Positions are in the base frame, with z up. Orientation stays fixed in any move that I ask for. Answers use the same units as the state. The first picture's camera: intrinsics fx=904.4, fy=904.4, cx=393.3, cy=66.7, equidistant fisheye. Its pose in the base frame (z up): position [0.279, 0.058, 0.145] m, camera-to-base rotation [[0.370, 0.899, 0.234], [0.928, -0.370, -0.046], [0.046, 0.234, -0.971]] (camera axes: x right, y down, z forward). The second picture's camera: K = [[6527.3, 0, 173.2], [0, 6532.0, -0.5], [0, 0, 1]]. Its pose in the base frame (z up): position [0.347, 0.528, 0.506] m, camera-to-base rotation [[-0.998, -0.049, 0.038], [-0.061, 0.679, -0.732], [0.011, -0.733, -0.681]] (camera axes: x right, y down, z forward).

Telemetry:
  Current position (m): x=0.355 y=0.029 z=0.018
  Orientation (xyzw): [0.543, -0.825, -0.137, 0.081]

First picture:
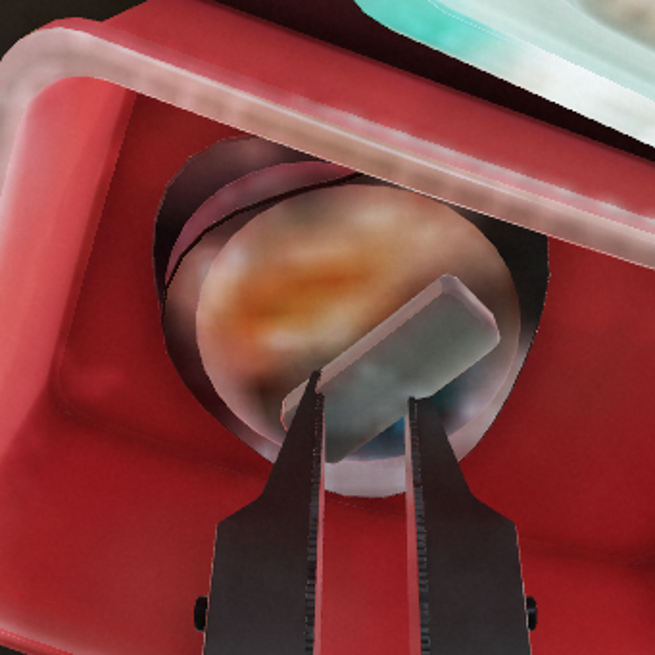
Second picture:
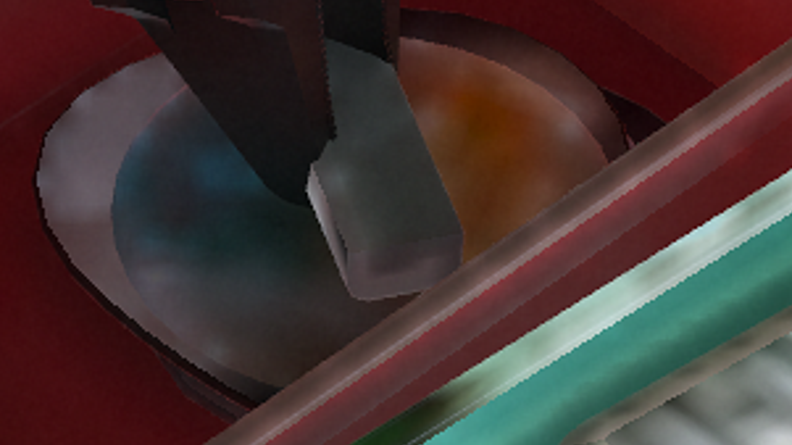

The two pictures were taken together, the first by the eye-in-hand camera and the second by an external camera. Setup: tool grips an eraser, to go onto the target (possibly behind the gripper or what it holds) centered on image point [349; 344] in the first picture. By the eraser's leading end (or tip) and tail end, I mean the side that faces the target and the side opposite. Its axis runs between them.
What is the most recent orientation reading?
[0.543, -0.825, -0.137, 0.081]

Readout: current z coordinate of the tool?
0.018 m

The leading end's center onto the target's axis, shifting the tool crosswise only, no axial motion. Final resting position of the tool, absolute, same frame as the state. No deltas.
x=0.353 y=0.023 z=0.018
